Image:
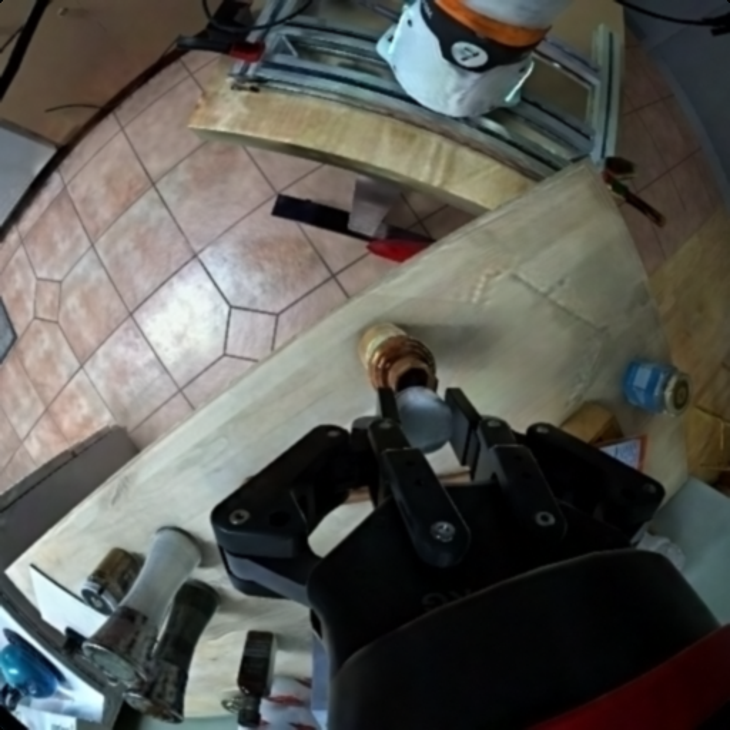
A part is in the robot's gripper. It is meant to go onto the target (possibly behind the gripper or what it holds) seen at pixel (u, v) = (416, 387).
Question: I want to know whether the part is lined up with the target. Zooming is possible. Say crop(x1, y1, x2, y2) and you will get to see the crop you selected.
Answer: crop(340, 330, 490, 480)
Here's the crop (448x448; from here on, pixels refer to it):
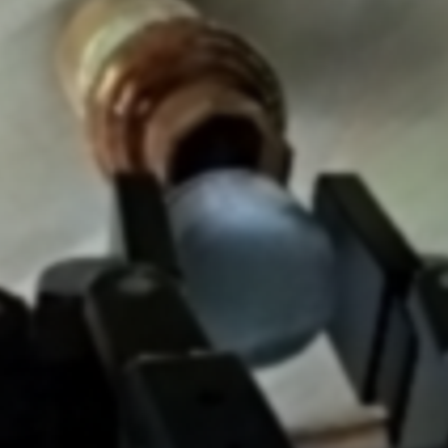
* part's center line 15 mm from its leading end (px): [246, 278]
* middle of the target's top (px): [228, 170]
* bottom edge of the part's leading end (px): [226, 340]

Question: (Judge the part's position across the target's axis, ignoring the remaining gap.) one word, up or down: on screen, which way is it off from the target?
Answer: down

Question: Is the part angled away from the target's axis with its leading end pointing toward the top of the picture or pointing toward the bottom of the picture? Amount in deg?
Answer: 5.9° down

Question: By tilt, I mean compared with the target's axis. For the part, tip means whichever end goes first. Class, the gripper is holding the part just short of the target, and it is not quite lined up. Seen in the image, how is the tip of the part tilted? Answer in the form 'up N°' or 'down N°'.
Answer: down 5.9°
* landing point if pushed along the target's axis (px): [216, 236]

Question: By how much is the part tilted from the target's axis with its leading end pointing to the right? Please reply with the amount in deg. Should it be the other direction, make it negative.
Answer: 1.9
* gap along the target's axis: 10.6 mm
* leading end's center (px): [229, 256]

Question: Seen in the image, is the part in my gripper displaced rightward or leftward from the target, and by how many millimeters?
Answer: Leftward, 1.7 mm

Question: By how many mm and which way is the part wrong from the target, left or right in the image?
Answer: 1.7 mm left
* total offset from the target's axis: 12.1 mm
